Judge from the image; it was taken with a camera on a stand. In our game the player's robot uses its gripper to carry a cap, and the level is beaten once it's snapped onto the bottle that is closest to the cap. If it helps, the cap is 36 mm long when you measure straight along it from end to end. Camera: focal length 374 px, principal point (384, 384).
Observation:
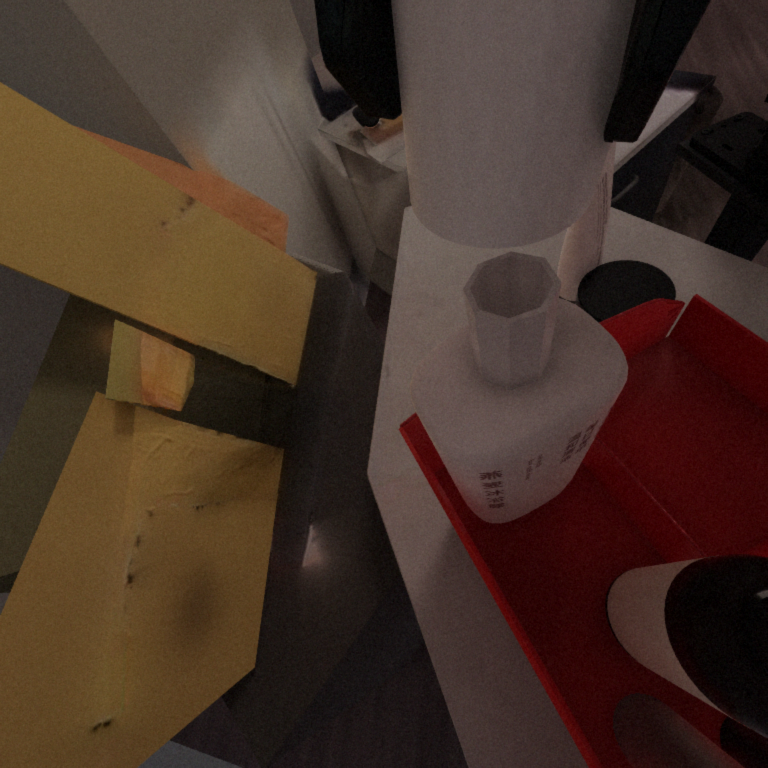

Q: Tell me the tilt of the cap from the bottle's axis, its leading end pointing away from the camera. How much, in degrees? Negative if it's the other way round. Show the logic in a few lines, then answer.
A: Leading end at (497, 186)
10 mm back along its center line: (506, 111)
If it were straight, that would be at (495, 114)
The difference has a component of 1.1 px away from the camera
At about 4.55 px/mm, that's 1.1 / 4.55 = 0.2 mm
Its rear end leans asin(0.2 / 10) = 1° that way, so its leading end points towards the camera
Answer: -1

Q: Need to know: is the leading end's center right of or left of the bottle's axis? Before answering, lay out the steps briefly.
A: Leading end at (497, 186), bottle at (509, 286)
Gap along the axis ≈ 30.8 mm
Pushed straight on, it lands at (502, 314)
Its miss has a component of 8.4 px left
Scale that way ≈ 4.78 px/mm
Offset = 8.4 / 4.78 = 1.8 mm
Answer: left

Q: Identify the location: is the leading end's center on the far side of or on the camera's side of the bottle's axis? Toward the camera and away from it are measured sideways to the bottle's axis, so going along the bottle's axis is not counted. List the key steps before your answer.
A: Leading end at (497, 186), bottle at (509, 286)
Gap along the axis ≈ 30.8 mm
Pushed straight on, it lands at (502, 314)
Its miss has a component of 27.7 px towards the camera
Scale that way ≈ 3.57 px/mm
Offset = 27.7 / 3.57 = 7.8 mm
Answer: camera's side

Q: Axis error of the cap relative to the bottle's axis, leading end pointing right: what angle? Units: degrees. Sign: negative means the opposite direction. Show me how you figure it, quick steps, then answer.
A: Leading end at (497, 186)
10 mm back along its center line: (506, 111)
If it were straight, that would be at (495, 114)
The difference has a component of 10.9 px right
At about 8.59 px/mm, that's 10.9 / 8.59 = 1.3 mm
Its rear end leans asin(1.3 / 10) = 7° that way, so its leading end points left
Answer: -7
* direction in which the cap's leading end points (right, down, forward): [0.16, 0.48, 0.86]
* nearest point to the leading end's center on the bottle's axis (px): (509, 151)
